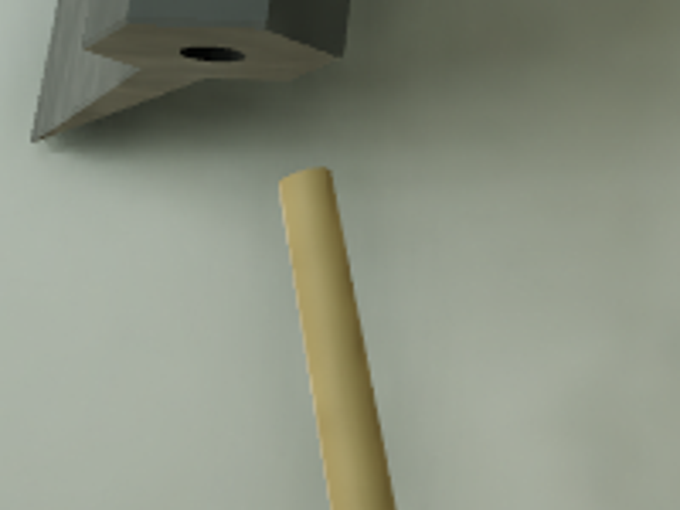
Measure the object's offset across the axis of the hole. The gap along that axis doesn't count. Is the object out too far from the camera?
Yes
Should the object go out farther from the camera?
No
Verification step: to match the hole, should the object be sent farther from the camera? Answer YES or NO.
NO
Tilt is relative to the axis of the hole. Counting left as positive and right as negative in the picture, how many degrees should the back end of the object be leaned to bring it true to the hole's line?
16°
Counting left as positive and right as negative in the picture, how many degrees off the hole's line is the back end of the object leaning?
-16°
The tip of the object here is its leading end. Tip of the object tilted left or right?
Left
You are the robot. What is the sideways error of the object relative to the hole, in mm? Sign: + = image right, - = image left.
+8.7 mm
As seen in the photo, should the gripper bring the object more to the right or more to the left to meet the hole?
It should bring it more to the left.
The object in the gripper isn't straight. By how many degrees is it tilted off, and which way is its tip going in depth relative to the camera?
11°, tip away from the camera
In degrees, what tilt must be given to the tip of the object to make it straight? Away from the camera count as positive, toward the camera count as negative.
-11°
